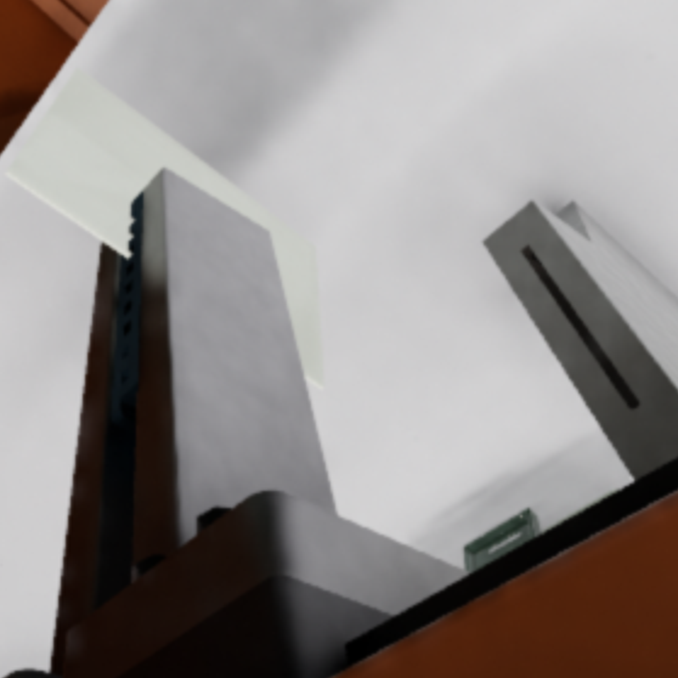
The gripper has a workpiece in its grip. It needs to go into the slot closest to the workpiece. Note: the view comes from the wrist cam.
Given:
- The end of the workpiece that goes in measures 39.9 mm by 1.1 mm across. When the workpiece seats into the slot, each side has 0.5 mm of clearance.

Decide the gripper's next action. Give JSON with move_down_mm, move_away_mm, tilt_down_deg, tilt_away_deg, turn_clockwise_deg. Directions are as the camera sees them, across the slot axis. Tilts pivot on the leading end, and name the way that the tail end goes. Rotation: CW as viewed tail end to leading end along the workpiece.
{"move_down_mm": -22.5, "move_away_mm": -17.7, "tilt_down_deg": 7, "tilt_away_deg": -14, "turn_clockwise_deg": -3}
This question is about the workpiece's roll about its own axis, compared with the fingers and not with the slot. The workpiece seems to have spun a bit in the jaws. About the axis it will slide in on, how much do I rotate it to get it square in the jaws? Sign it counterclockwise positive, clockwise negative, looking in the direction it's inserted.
2°
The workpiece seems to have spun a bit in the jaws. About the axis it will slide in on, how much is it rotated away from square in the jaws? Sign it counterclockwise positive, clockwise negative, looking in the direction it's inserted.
-2°
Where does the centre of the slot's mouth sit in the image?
(574, 318)
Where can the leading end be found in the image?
(320, 311)
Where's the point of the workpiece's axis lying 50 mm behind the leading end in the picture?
(105, 155)
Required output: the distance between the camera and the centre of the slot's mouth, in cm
16.1 cm
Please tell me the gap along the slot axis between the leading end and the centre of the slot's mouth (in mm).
40.2 mm
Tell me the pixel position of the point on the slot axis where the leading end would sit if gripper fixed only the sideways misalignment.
(442, 235)
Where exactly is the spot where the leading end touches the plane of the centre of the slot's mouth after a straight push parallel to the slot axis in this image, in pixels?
(452, 377)
